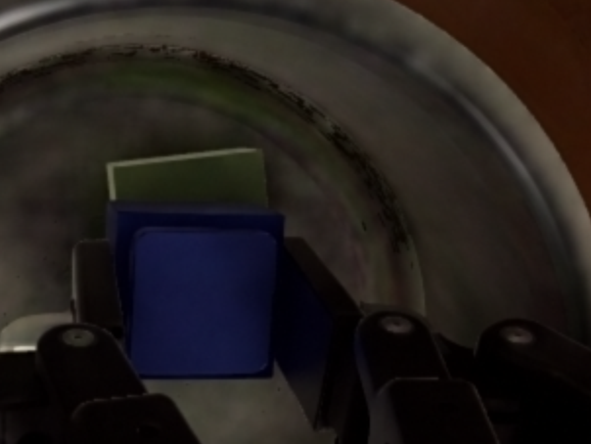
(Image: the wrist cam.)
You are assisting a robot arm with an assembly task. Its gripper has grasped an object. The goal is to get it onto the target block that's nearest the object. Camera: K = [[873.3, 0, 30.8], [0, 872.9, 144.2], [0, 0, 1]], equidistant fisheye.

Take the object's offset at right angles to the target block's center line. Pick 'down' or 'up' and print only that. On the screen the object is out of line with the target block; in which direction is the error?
down

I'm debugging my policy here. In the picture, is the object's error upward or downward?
Downward

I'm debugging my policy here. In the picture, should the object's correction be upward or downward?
Upward

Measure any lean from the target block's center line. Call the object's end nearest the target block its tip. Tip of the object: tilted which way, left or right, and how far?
2° to the left

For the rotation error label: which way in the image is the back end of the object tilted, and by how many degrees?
Right, 2°

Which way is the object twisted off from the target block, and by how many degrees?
Clockwise, 8°

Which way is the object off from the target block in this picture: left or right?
left

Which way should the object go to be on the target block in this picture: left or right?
right
